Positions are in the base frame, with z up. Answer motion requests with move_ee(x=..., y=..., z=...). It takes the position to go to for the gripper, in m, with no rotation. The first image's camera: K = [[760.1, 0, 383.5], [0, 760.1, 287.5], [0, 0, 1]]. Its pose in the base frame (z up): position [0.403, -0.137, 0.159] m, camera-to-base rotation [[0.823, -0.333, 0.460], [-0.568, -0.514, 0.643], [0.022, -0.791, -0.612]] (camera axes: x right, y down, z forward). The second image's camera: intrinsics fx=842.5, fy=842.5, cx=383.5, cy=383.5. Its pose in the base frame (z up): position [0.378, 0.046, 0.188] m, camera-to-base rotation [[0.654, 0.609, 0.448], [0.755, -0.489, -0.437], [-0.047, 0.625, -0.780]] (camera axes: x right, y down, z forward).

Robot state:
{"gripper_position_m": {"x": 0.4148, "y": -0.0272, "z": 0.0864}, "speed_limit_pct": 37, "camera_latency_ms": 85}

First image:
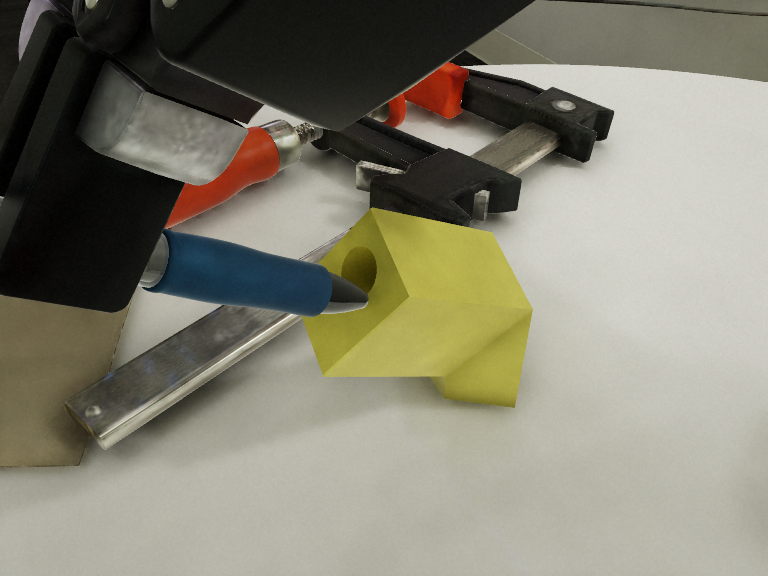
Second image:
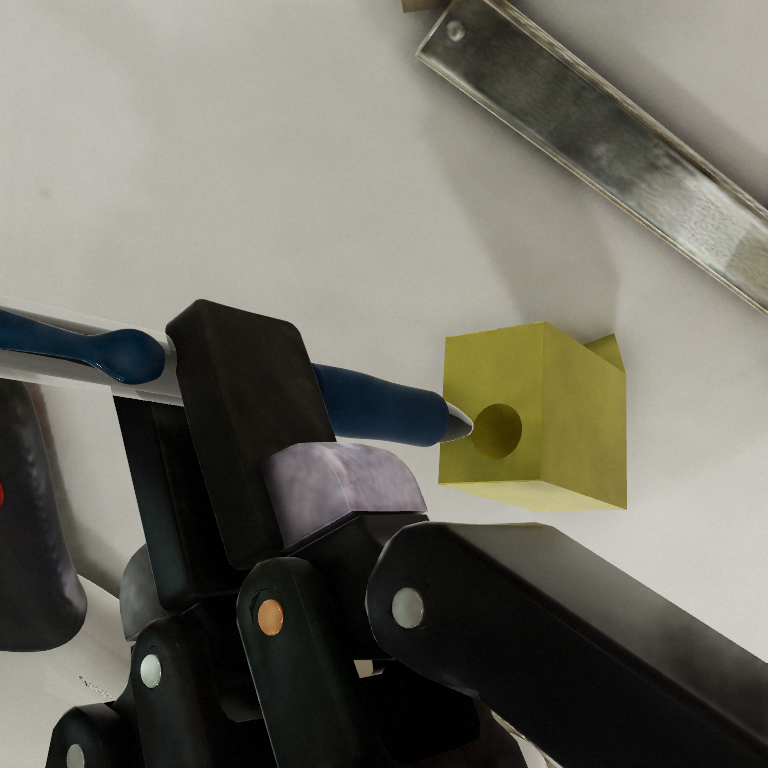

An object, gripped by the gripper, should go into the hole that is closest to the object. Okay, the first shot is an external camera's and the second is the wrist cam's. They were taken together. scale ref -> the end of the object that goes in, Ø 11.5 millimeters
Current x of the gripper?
0.4148 m
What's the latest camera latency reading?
85 ms
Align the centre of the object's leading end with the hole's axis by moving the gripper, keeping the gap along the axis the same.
move_ee(x=0.4167, y=-0.0213, z=0.0900)
